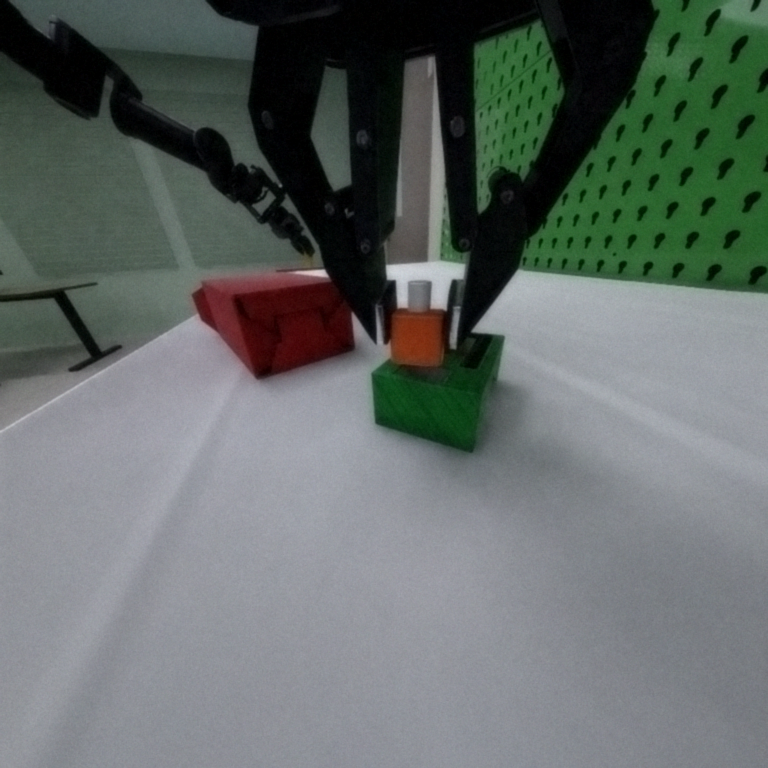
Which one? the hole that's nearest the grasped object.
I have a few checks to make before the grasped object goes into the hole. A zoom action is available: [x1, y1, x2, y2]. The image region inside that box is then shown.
[350, 250, 520, 420]
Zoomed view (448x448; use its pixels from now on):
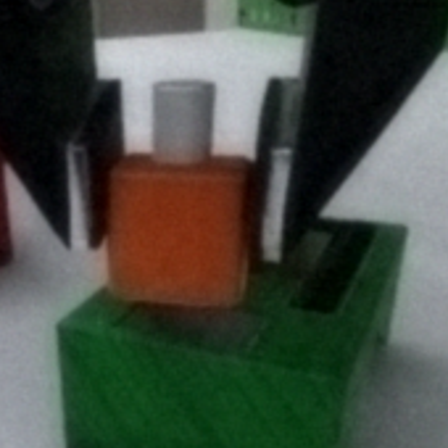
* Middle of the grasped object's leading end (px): [176, 292]
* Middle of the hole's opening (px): [193, 319]
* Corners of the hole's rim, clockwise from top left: [114, 325], [149, 293], [271, 314], [246, 350]
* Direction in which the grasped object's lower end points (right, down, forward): [0.03, 0.88, 0.47]
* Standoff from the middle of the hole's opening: 8.8 mm
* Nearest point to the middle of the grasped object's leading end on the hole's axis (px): [194, 278]
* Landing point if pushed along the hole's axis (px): [176, 334]
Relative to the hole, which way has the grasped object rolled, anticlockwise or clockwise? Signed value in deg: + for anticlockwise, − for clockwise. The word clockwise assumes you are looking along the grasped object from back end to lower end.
14
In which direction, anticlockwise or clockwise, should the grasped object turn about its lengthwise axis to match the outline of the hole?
Clockwise
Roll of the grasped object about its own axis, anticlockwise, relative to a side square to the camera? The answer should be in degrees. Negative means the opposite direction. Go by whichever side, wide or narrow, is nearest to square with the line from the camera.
-8
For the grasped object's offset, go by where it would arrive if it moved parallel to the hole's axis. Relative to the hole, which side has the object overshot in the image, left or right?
Left
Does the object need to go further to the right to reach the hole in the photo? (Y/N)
Y
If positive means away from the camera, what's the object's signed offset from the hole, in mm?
-6.7 mm
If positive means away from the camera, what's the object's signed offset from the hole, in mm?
-6.7 mm
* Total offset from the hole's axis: 7.4 mm
